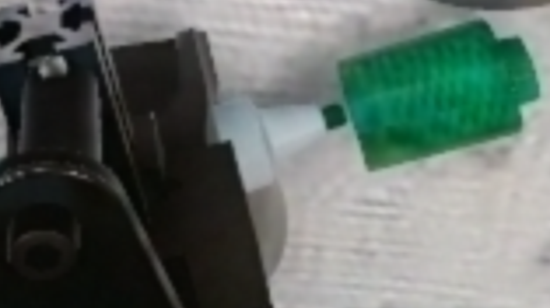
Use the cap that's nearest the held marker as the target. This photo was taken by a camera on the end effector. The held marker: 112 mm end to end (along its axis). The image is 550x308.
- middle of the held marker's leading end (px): (343, 113)
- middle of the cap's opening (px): (350, 116)
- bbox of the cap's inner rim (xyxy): [337, 70, 364, 162]
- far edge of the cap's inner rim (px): (351, 116)
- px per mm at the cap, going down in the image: 6.8
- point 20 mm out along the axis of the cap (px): (224, 151)
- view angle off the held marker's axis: 80 degrees
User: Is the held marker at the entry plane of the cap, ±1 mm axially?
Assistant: yes
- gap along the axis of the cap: 1 mm
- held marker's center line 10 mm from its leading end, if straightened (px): (281, 130)
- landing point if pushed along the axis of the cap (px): (349, 111)
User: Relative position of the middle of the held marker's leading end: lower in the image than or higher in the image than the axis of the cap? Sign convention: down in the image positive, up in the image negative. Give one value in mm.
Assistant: -1
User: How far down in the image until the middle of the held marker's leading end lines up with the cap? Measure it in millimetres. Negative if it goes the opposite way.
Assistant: 1
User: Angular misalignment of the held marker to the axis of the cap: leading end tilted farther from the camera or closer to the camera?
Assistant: farther
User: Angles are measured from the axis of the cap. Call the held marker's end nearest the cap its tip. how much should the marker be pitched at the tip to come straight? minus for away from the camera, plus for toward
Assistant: +11°
